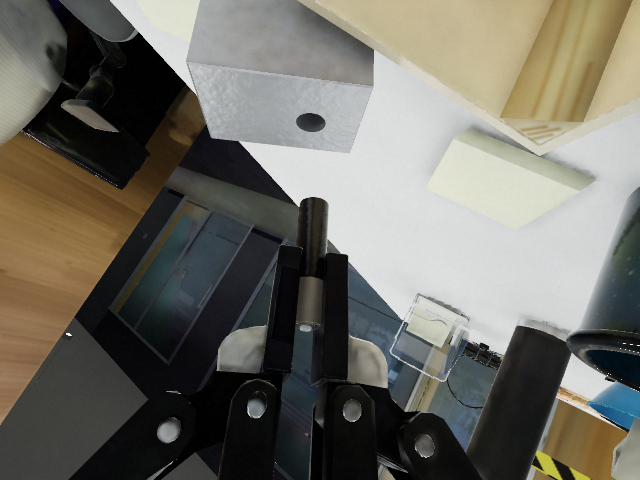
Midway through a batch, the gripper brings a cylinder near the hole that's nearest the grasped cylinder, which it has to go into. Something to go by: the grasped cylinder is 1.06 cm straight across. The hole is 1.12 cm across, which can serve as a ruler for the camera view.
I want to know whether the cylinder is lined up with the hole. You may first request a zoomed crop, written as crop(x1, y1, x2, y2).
crop(110, 60, 420, 370)
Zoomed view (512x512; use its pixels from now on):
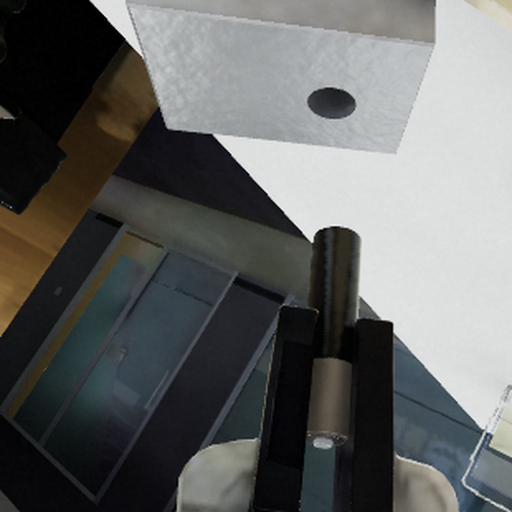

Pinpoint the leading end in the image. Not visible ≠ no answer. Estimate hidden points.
(337, 239)

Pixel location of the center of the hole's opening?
(331, 103)

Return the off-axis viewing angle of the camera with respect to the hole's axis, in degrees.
53

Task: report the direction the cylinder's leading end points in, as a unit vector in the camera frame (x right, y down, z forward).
[0.05, -0.89, 0.45]

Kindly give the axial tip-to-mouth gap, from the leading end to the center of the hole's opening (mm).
32

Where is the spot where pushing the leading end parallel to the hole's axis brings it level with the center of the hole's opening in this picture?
(346, 114)

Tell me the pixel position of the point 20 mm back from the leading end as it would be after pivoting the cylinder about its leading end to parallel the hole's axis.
(331, 327)

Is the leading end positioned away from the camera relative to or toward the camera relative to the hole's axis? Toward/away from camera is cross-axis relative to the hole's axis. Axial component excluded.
Away

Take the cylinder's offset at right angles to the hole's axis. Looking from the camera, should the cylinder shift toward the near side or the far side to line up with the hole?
Near side

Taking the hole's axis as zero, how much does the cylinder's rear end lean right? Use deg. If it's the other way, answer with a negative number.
0

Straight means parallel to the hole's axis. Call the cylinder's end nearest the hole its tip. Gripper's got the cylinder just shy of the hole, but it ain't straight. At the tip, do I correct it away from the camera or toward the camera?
Toward

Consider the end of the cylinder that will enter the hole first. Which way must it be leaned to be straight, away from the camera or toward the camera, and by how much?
Toward the camera, 8°
